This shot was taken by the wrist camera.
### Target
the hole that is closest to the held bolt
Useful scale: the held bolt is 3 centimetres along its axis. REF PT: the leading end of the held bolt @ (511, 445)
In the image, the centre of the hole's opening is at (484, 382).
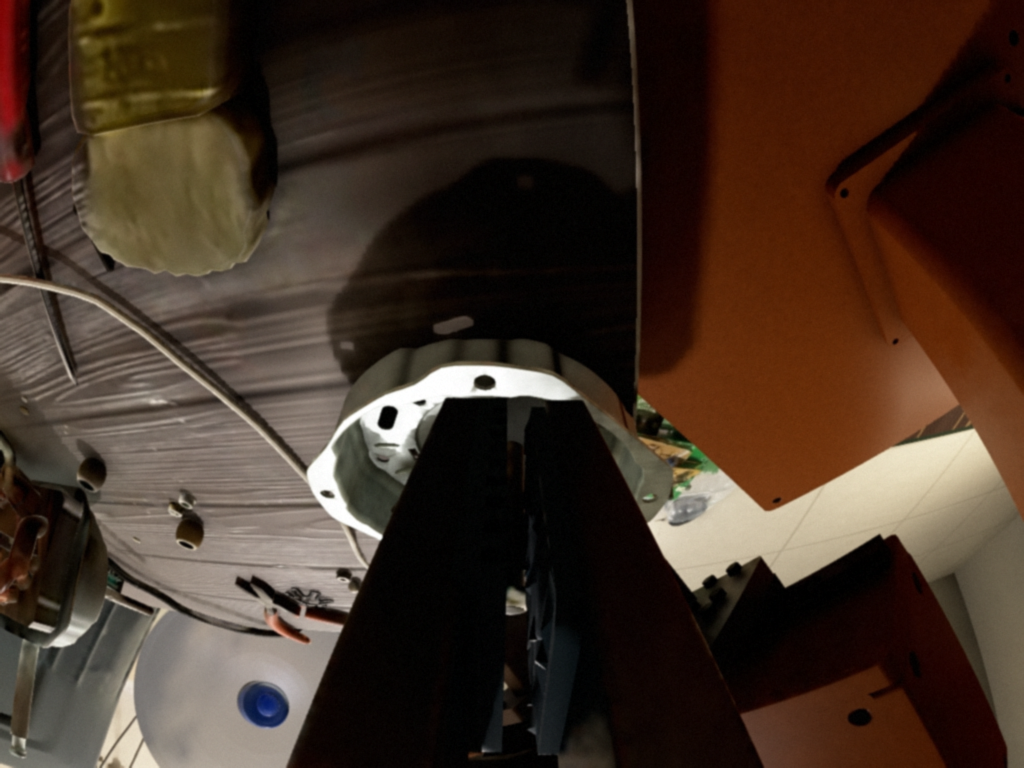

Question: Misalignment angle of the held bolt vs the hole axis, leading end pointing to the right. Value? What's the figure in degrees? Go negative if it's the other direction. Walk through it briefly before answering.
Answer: Leading end at (511, 445)
30 mm back along its center line: (510, 609)
If it were straight, that would be at (513, 608)
The difference has a component of 2.7 px to the left
At about 6.92 px/mm, that's 2.7 / 6.92 = 0.4 mm
Its tail end leans asin(0.4 / 30) = 1° that way, so its leading end points to the right
Answer: 1
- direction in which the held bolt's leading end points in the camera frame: [0.01, -0.72, 0.69]
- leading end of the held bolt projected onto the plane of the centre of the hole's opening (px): (511, 376)
